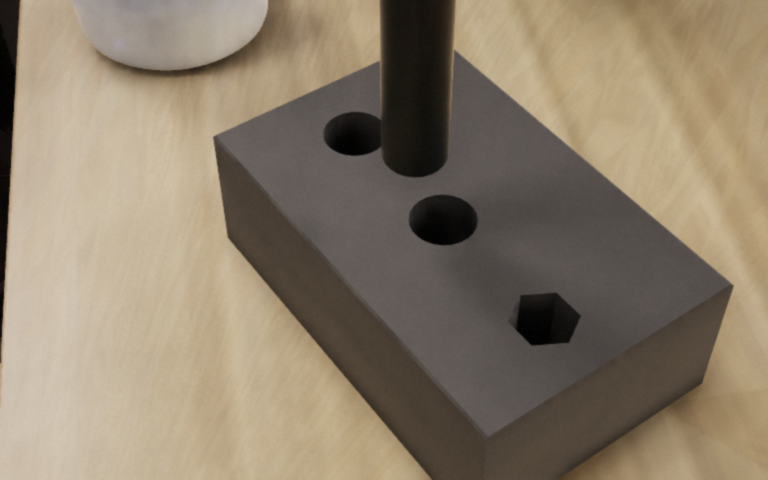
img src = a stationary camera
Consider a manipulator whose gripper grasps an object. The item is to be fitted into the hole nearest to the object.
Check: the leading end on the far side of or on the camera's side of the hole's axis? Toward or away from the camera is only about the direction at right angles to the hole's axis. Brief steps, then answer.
Leading end at (414, 154), hole at (443, 219)
Gap along the axis ≈ 22.9 mm
Pushed straight in, it lands at (413, 224)
Its miss has a component of 6.2 px towards the camera
Scale that way ≈ 3.08 px/mm
Offset = 6.2 / 3.08 = 2.0 mm
=> Camera's side
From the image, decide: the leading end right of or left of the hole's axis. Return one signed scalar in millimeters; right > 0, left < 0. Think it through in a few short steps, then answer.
Leading end at (414, 154), hole at (443, 219)
Gap along the axis ≈ 22.9 mm
Pushed straight in, it lands at (413, 224)
Its miss has a component of 29.7 px left
Scale that way ≈ 4.23 px/mm
Offset = 29.7 / 4.23 = 7.0 mm
=> -7.0
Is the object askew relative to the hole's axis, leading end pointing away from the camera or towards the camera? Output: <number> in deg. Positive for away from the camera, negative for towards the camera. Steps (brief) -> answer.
Leading end at (414, 154)
30 mm back along its center line: (416, 51)
If it were straight, that would be at (417, 47)
The difference has a component of 4.1 px towards the camera
At about 3.11 px/mm, that's 4.1 / 3.11 = 1.3 mm
Its top leans asin(1.3 / 30) = 2° that way, so its leading end points away from the camera
=> 2
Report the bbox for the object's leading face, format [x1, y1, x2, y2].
[381, 130, 448, 179]
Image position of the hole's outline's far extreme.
(443, 194)
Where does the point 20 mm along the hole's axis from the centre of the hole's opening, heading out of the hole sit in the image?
(446, 158)
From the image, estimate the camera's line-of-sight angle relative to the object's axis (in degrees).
44°
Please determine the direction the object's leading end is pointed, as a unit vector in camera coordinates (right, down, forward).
[0.01, 0.64, 0.77]
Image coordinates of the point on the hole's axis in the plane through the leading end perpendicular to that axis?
(446, 149)
